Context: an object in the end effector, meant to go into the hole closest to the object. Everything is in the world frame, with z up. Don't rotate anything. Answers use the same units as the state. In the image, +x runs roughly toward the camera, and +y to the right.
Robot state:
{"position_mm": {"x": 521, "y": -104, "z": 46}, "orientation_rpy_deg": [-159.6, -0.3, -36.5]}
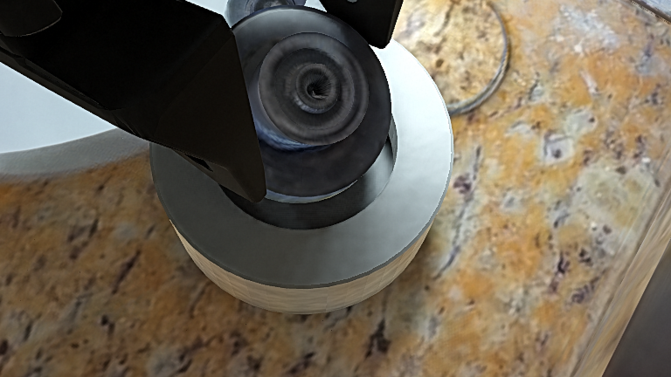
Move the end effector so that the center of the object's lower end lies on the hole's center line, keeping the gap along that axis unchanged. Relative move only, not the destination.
{"x": 4, "y": 2, "z": 0}
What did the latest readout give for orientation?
[-159.6, -0.3, -36.5]
